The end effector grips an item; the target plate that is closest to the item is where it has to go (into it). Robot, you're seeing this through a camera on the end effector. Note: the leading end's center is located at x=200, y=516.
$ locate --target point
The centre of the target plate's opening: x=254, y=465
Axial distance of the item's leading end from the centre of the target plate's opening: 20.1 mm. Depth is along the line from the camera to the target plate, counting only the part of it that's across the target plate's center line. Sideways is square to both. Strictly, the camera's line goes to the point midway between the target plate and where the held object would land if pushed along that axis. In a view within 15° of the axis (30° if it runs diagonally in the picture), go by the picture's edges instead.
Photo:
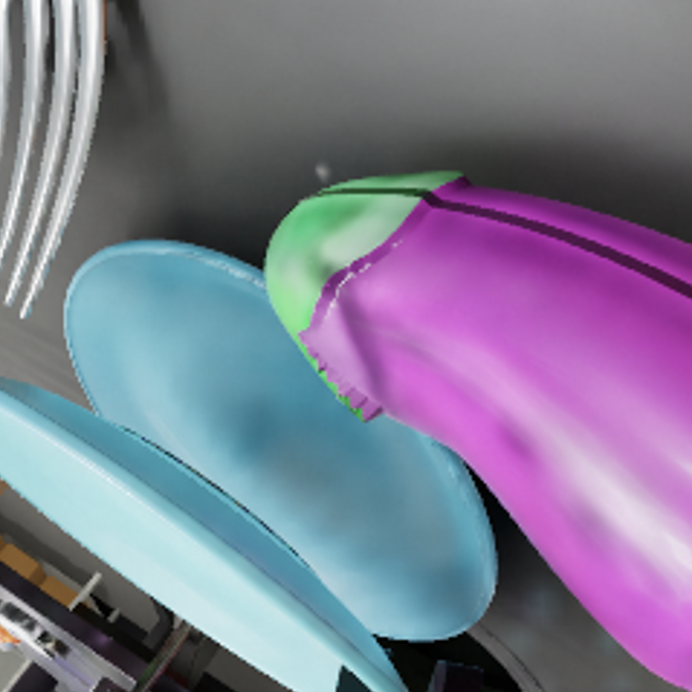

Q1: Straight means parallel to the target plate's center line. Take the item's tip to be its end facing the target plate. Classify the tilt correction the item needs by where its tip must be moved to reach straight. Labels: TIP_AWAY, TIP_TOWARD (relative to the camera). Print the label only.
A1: TIP_AWAY
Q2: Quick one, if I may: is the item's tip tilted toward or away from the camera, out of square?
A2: Toward
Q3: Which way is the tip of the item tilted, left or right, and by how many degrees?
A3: Left, 3.9 degrees
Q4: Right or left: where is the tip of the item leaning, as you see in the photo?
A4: left
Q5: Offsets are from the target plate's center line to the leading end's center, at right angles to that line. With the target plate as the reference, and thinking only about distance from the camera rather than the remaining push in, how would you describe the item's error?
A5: Closer to the camera than the target
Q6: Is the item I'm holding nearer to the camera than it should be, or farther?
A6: It's nearer than it should be.
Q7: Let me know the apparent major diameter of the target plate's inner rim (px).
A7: 495 px
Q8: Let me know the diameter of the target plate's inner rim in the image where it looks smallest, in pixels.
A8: 228 px
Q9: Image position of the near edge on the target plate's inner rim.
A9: x=354, y=359
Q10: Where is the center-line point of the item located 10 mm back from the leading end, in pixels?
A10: x=163, y=567
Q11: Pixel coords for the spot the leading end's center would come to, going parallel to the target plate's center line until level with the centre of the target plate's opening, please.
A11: x=275, y=432
